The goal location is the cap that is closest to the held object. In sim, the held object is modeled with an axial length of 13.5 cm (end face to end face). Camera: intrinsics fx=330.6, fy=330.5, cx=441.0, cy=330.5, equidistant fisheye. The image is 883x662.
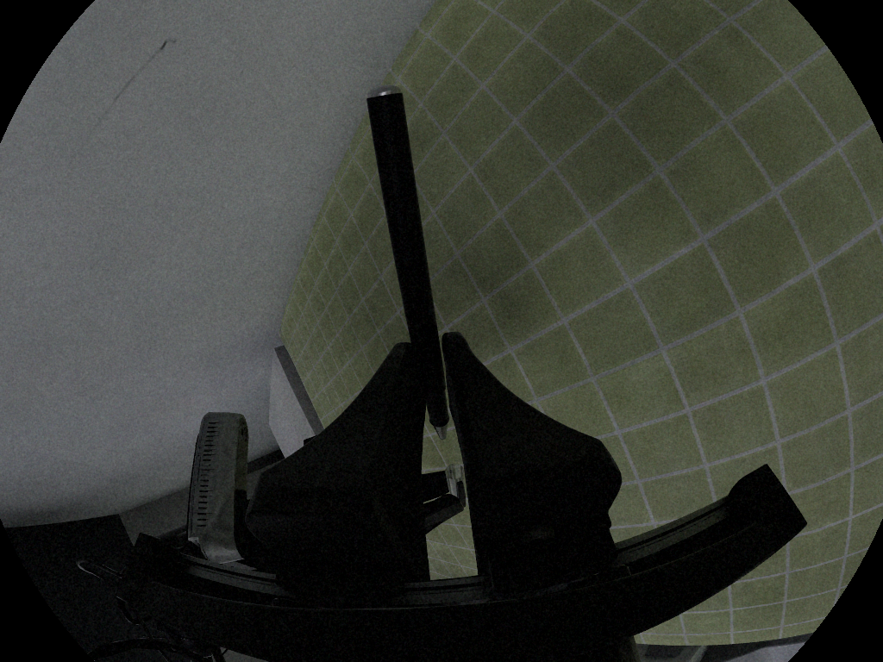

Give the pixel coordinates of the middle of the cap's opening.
(454, 471)
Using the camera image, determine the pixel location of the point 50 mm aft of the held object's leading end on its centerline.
(429, 363)
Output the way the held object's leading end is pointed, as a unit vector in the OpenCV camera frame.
[0.10, 0.75, 0.66]
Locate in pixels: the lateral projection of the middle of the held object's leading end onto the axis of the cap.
(450, 443)
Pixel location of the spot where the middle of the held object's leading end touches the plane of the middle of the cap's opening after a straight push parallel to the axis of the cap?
(447, 465)
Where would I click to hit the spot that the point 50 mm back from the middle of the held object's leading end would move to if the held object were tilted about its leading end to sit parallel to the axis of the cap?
(430, 362)
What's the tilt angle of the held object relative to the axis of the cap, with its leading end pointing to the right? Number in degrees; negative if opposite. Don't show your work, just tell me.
0
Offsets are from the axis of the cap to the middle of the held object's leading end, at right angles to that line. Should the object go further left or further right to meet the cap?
right
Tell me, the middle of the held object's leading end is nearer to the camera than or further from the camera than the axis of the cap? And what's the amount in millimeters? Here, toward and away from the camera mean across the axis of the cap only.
Further, 3.9 mm
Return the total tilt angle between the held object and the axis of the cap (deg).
1°
